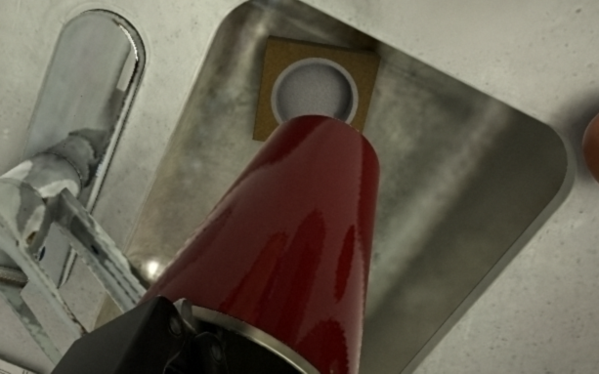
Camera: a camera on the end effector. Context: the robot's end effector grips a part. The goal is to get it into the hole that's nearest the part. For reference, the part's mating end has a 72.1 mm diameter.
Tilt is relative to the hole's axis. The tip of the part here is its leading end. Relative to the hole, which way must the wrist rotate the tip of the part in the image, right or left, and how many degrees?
Left, 15 degrees

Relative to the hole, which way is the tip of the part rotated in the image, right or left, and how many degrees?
Right, 15 degrees

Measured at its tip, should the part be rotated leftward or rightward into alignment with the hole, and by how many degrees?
Leftward, 15°

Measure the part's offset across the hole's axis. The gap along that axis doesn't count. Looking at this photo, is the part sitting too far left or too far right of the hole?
It's sitting too far right.

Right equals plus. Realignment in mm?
-2.8 mm

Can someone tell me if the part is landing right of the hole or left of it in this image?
It's landing right of it.

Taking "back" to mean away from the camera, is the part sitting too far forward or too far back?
too far forward

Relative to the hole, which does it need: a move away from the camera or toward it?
away

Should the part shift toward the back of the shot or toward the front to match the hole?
Toward the back

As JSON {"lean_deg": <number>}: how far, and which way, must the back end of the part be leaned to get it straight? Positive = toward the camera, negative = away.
{"lean_deg": 11}
